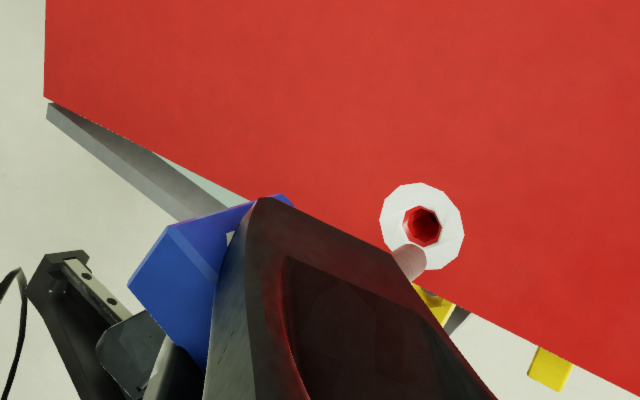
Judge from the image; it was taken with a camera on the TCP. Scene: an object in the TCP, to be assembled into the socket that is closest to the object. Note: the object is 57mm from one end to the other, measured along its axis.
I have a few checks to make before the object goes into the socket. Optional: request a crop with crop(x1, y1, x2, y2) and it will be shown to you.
crop(310, 120, 590, 400)
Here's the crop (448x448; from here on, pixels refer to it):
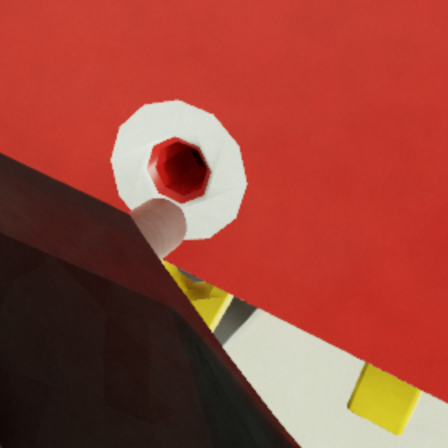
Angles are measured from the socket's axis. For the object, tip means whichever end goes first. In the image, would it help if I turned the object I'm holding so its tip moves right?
Yes
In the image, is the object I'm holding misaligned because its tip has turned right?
No
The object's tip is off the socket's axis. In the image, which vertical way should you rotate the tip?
Up
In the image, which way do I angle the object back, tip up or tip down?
Tip up
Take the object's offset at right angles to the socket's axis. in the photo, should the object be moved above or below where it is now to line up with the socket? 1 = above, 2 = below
2
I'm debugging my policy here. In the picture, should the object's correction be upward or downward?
Downward
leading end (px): (175, 214)
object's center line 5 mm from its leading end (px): (160, 224)
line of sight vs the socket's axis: 30°
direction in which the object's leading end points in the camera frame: [0.46, -0.16, 0.87]
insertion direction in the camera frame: [0.55, -0.25, 0.80]
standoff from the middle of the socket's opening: 24.5 mm
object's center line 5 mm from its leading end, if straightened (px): (156, 228)
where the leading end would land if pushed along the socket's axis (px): (253, 155)
